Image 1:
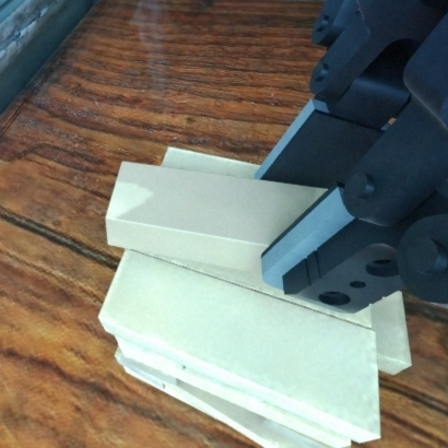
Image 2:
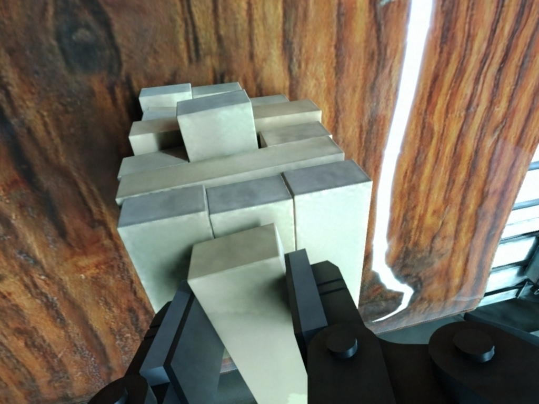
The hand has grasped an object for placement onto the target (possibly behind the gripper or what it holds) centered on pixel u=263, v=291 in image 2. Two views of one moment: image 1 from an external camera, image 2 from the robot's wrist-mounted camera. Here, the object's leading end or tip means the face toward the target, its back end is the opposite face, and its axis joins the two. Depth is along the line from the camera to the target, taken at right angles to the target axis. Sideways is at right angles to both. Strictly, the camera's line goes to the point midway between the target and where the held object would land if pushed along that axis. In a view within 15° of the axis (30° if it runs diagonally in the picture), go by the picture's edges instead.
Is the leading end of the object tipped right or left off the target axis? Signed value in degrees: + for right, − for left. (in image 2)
7
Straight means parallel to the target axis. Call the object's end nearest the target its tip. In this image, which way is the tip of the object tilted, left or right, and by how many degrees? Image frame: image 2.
Right, 7 degrees
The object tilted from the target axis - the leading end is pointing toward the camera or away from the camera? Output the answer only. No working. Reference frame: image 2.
away
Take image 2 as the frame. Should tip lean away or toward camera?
toward
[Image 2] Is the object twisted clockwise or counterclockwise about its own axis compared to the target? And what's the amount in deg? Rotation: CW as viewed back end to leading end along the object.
10 degrees counterclockwise
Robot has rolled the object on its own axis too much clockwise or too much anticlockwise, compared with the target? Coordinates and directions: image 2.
anticlockwise
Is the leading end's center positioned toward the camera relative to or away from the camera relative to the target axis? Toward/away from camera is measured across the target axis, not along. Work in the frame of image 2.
away
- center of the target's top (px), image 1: [239, 247]
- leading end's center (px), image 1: [226, 233]
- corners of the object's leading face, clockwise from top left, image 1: [123, 188], [343, 222], [364, 294], [107, 245]
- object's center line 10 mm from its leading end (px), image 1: [231, 215]
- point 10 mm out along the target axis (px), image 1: [242, 232]
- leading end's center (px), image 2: [267, 314]
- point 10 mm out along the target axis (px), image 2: [269, 314]
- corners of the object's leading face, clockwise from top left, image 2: [192, 244], [274, 221], [322, 365], [263, 379]
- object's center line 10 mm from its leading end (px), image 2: [270, 339]
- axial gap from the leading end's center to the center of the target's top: 6 mm
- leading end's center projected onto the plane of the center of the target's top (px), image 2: [264, 299]
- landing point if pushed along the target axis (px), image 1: [224, 242]
